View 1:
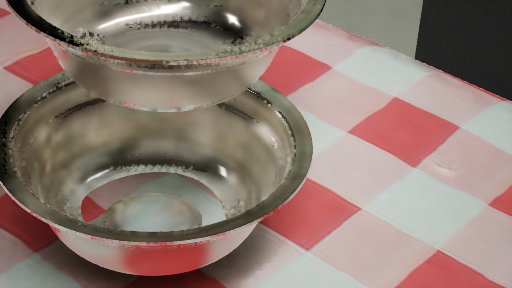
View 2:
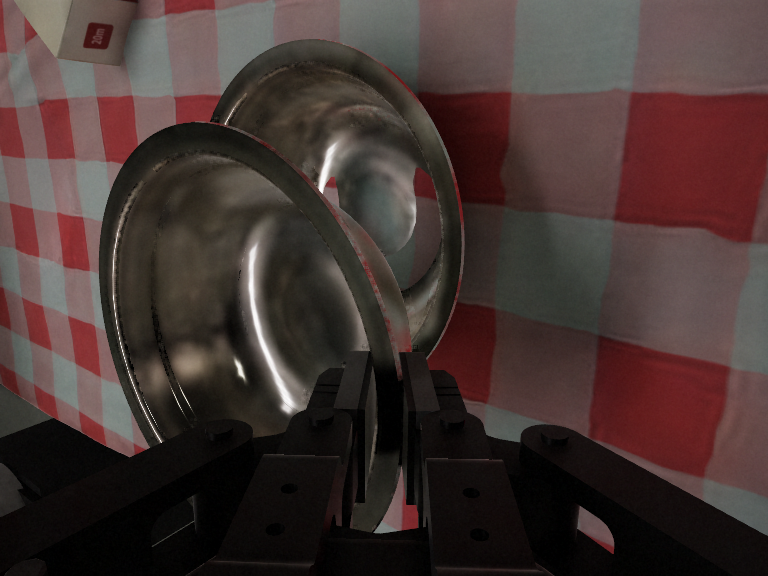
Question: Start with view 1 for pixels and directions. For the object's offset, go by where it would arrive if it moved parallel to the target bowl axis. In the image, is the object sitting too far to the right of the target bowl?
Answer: Yes
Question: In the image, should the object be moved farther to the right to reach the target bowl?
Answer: No
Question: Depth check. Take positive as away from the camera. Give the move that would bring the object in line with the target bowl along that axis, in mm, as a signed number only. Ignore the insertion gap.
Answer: -33
